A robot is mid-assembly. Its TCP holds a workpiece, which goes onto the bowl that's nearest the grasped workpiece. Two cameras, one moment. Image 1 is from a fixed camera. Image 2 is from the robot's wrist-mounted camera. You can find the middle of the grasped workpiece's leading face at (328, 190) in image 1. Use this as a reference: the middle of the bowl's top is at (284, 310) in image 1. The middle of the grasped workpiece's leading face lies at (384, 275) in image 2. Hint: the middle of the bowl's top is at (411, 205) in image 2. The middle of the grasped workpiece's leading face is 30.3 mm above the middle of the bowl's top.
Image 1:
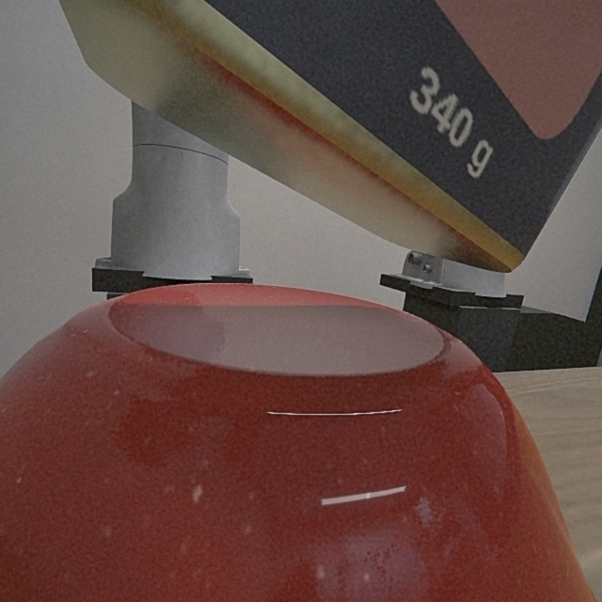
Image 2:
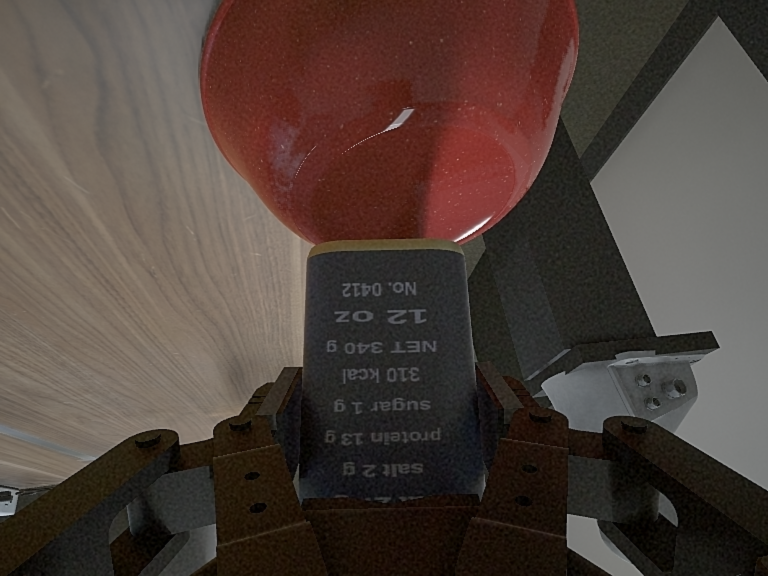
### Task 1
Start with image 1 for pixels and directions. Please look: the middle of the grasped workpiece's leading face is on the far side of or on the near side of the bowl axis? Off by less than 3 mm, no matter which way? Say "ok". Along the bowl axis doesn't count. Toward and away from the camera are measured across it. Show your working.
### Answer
Image 1: leading end at (328, 190), bowl at (284, 310)
Image 2: leading end at (384, 275), bowl at (411, 205)
Let g be the gap along the axis, d the offset away from image 1's camera, and s the offset to the right in image 1
s ≈ 7.2 mm
In image 1 it looks 26.3 mm out along the axis: 0.97 g + 0.22 d - 0.01 s = 26.3
In image 2 it looks -15.3 mm across the axis (right is positive): 0.78 d - 0.63 s = -15.3
Solving: g = 30.3 mm, d = -13.8 mm
So: Near side
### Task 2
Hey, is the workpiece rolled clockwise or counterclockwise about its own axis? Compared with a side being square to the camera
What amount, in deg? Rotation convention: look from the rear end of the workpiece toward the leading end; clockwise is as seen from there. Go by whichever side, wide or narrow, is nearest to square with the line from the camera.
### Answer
Counterclockwise, 29 degrees
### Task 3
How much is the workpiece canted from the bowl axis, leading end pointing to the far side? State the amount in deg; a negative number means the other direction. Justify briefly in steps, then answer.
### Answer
If it were straight, the workpiece would be seen about 99° from end-on
It's seen about 101° from end-on
Its rear end leans 101 - 99 = 2° to the far side, so its leading end points to the near side
So: -2
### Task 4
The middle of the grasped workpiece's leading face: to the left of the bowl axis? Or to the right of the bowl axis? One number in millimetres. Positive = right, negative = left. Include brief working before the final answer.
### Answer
Leading end at (328, 190), bowl at (284, 310)
Gap along the axis ≈ 30.3 mm
Pushed straight on, it lands at (311, 326)
Its miss has a component of 28.5 px right
Scale that way ≈ 3.94 px/mm
Offset = 28.5 / 3.94 = 7.2 mm
So: 7.2
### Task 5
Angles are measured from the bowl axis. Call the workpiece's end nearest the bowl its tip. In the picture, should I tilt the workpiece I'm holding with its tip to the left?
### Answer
No
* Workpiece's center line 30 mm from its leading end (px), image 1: (390, 46)
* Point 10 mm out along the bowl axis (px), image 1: (288, 274)
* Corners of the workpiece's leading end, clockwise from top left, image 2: (303, 238), (468, 235), (432, 296), (335, 298)
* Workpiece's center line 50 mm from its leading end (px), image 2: (388, 413)
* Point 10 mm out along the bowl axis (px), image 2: (416, 225)
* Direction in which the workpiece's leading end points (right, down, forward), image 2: [-0.02, -0.98, 0.20]
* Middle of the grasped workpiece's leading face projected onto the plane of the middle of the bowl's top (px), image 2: (373, 209)
